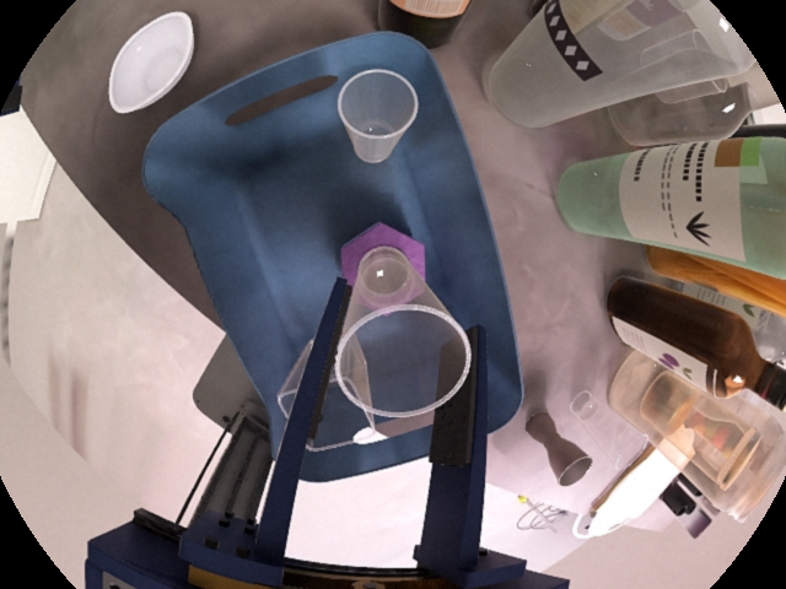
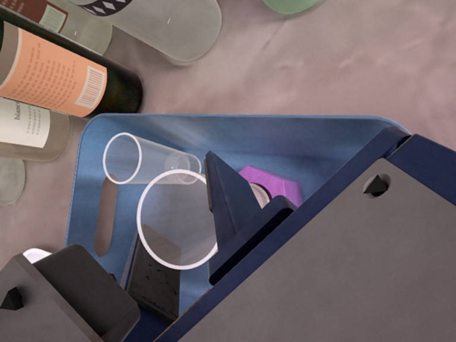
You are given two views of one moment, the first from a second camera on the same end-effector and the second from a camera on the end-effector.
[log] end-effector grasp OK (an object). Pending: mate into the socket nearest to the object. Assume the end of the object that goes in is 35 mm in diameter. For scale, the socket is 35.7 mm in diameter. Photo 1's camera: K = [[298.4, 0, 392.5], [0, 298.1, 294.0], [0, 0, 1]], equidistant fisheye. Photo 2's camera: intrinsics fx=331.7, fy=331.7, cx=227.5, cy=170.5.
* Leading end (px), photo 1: (384,271)
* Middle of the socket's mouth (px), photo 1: (384,270)
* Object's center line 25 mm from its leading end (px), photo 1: (387,284)
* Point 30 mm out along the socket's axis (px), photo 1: (387,279)
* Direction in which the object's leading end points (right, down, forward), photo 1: [-0.09, -0.37, 0.92]
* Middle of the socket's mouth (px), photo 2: (251,205)
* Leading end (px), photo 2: (248,205)
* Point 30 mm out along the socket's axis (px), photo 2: (233,206)
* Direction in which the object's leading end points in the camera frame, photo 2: [0.37, 0.04, 0.93]
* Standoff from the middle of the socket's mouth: 4.8 mm
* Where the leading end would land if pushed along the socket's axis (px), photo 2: (251,205)
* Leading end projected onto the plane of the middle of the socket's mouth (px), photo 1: (384,270)
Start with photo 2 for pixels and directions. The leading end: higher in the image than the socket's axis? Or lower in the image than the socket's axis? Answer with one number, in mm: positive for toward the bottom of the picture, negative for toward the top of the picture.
-0.1
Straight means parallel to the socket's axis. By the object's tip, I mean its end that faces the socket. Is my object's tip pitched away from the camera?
Yes.
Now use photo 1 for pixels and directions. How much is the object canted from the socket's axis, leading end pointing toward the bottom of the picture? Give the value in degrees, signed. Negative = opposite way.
-7
